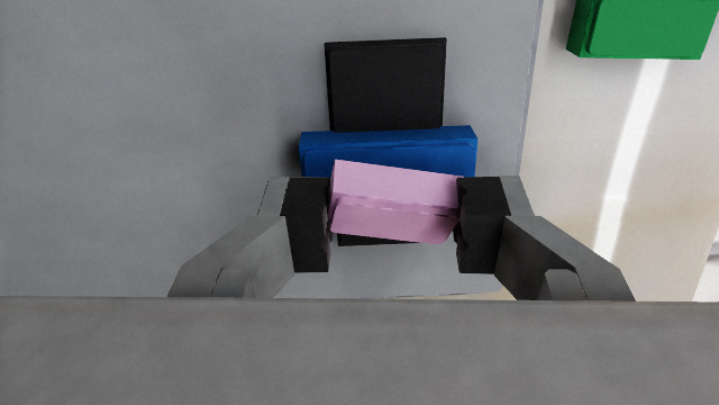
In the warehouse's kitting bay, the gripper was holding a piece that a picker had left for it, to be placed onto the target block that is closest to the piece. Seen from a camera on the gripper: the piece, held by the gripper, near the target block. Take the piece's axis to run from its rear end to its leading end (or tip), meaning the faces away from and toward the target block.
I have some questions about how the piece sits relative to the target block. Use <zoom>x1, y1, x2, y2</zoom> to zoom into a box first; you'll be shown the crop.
<zoom>250, 0, 610, 360</zoom>
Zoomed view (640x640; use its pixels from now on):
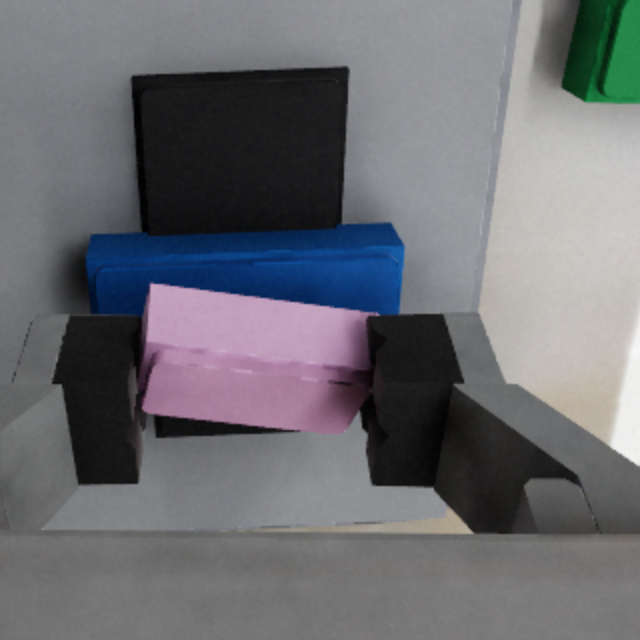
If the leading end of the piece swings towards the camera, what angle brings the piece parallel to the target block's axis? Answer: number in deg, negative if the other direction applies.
-25.5
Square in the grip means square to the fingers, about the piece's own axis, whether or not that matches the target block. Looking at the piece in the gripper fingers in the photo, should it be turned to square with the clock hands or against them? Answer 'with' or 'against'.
against
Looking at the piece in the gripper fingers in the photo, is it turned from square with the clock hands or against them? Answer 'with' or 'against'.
with
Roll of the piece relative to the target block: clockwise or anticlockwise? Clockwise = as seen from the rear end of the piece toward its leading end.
Clockwise
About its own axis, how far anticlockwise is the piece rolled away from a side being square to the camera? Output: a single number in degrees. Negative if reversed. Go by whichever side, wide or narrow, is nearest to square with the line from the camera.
-13.6
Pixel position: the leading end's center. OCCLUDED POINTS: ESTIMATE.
(253, 331)
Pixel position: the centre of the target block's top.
(246, 305)
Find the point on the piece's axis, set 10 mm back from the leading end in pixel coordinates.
(253, 391)
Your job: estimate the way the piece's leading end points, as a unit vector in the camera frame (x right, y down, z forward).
[0.03, -0.83, 0.56]
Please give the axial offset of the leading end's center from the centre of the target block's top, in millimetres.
9
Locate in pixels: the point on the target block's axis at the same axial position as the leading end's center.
(251, 334)
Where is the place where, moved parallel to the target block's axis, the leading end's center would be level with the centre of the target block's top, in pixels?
(248, 303)
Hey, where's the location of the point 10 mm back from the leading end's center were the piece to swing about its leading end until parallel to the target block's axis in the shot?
(259, 367)
